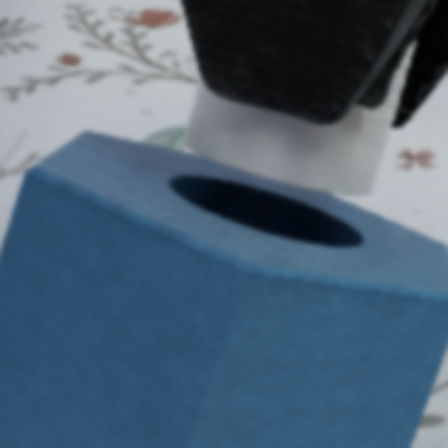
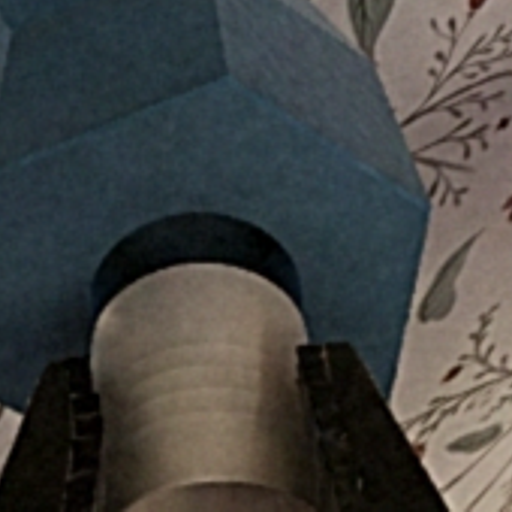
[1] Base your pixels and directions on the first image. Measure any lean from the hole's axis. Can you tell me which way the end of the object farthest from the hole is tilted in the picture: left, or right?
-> Left
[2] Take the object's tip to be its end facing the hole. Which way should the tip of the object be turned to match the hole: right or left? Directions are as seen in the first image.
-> Left
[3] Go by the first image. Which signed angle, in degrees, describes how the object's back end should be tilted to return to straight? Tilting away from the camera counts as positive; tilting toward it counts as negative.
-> -2°
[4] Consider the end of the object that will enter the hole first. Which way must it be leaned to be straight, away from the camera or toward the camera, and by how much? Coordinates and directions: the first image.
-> Away from the camera, 2°
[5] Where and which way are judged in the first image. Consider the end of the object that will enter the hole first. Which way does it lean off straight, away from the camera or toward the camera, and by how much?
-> Toward the camera, 2°
